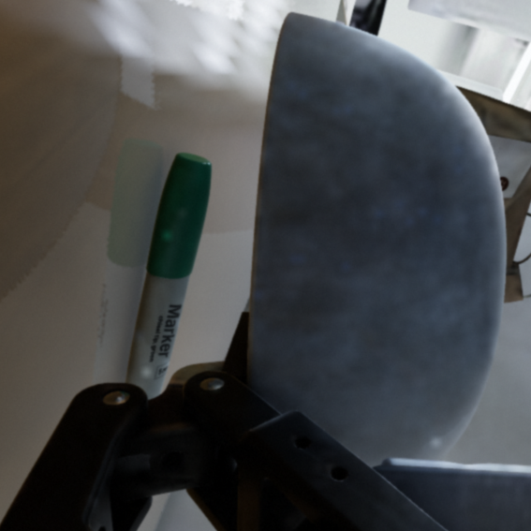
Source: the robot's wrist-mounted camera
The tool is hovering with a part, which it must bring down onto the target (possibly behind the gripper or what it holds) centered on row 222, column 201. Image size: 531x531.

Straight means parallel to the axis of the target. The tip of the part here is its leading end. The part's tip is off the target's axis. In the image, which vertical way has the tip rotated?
Down
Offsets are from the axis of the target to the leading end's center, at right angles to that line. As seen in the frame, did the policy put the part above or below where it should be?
Below
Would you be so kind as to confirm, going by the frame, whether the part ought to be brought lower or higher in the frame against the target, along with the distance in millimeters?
Higher, 8 mm
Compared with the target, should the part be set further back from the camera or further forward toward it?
Further back
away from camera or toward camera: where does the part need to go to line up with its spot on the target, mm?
away from camera, 29 mm
